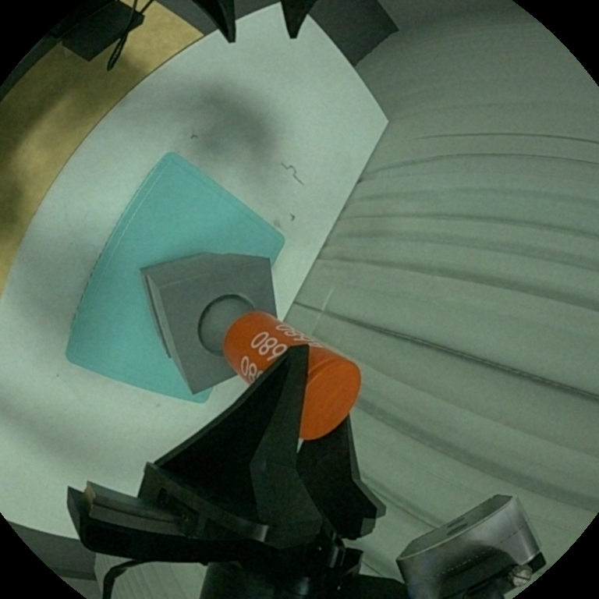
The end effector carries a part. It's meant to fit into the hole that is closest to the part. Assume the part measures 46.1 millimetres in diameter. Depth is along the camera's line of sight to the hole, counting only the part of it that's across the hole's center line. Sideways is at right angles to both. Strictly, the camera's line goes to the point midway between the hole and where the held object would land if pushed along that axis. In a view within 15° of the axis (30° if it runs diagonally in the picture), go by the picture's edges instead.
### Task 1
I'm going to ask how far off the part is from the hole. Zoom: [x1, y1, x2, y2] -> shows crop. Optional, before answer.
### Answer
[140, 220, 390, 470]
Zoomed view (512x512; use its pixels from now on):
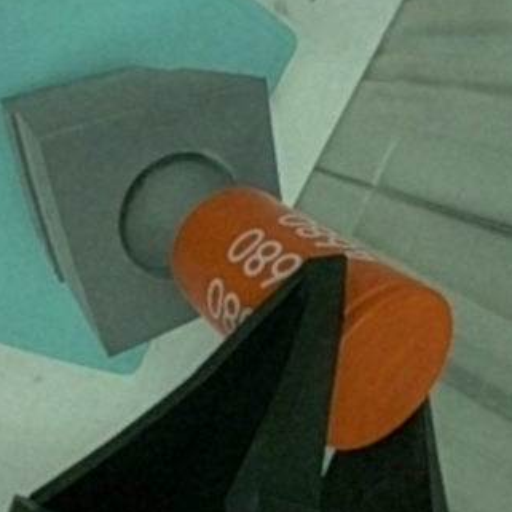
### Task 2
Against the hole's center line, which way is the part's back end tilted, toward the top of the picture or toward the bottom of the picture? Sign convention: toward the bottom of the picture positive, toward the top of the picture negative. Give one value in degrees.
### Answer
4
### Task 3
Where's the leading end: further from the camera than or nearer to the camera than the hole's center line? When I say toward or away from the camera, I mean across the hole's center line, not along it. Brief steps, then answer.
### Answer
Leading end at (232, 249), hole at (183, 218)
Gap along the axis ≈ 25.9 mm
Pushed straight in, it lands at (199, 227)
Its miss has a component of 18.1 px further from the camera
Scale that way ≈ 2.23 px/mm
Offset = 18.1 / 2.23 = 8.1 mm
So: Further
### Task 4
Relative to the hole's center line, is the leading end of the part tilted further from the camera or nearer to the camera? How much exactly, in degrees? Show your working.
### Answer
If it were straight, the part would be seen about 37° from end-on
It's seen about 37° from end-on
Its back end leans 37 - 37 = 0°
So: 0°
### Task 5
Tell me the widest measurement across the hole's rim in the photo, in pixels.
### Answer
133
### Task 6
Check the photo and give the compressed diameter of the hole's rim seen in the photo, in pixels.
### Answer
115
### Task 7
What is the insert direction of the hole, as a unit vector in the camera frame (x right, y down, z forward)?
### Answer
[-0.64, -0.20, 0.74]
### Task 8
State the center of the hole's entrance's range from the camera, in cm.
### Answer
19.8 cm
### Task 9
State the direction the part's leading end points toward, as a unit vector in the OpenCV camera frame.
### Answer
[-0.60, -0.25, 0.76]
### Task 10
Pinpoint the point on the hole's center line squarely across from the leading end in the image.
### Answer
(215, 240)
